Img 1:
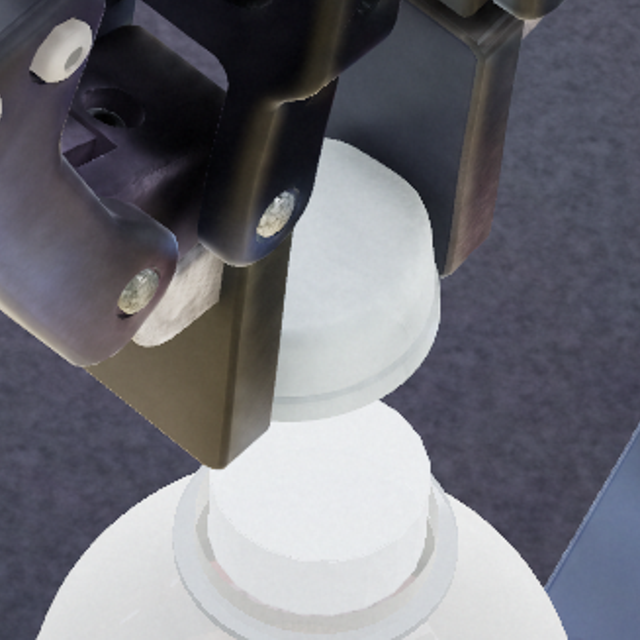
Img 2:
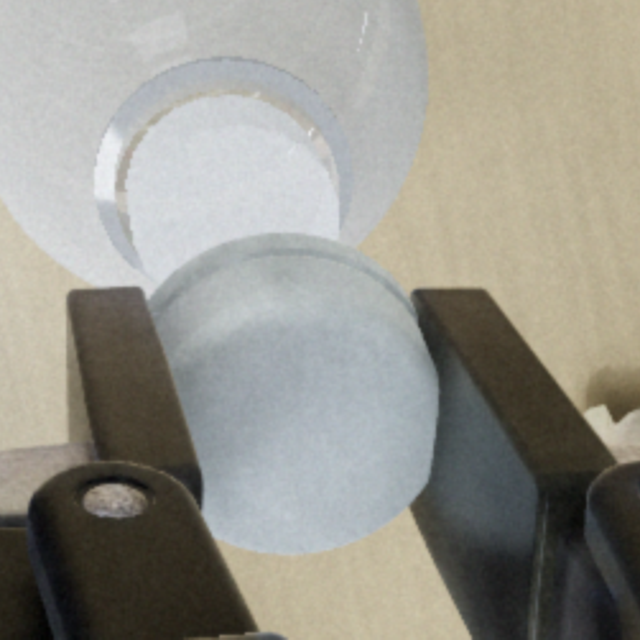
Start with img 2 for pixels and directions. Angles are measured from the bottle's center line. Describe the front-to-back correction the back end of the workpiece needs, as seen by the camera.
Leaning toward the camera
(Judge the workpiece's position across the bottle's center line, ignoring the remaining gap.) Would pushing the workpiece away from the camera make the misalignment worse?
Yes
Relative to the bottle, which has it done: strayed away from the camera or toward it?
away
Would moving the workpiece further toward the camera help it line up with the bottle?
Yes
